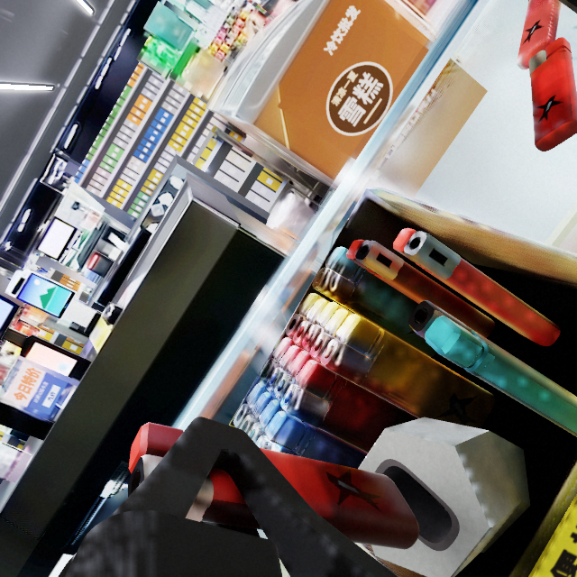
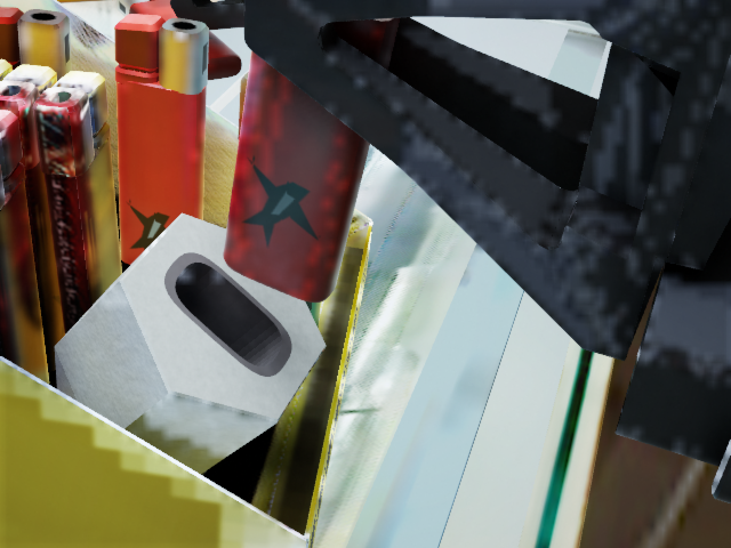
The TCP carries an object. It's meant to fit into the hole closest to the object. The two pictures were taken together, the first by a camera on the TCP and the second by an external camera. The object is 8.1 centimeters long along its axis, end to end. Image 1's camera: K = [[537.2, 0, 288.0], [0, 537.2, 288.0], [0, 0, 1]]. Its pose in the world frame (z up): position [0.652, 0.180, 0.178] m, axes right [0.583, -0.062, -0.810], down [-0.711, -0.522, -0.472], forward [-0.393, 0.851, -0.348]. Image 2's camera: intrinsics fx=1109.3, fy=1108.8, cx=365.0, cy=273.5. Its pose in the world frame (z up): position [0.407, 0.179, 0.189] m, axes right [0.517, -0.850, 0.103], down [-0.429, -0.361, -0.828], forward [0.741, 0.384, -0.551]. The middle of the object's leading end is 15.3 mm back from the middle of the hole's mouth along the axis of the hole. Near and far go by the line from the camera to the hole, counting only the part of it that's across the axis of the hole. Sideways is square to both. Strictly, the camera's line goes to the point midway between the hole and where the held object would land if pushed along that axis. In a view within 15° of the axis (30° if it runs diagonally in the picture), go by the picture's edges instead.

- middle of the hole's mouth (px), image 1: (413, 503)
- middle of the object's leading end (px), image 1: (398, 511)
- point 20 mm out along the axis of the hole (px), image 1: (383, 520)
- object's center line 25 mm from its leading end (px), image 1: (329, 498)
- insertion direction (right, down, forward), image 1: [0.61, 0.07, 0.79]
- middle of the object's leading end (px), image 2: (278, 275)
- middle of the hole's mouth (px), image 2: (229, 314)
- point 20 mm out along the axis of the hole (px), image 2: (281, 270)
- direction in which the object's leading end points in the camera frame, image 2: [-0.19, 0.72, 0.67]
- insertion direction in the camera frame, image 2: [-0.59, 0.45, 0.67]
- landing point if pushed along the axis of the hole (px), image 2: (239, 308)
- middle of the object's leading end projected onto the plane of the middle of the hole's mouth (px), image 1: (420, 498)
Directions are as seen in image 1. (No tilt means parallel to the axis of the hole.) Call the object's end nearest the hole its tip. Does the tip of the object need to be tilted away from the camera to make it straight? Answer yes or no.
yes
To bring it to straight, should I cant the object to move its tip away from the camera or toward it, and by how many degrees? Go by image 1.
Tip away from the camera, 10°
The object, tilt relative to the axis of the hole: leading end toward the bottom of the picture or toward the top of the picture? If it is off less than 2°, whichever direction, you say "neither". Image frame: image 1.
down
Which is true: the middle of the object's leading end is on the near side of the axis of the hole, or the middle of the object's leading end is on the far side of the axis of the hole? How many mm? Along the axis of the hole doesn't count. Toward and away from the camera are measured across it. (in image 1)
3.0 mm to the near side
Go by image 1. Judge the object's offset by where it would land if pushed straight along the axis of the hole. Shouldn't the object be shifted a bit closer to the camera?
No
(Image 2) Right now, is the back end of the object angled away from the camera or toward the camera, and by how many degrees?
Toward the camera, 5 degrees
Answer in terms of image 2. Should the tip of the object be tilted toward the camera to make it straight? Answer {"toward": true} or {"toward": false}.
{"toward": true}
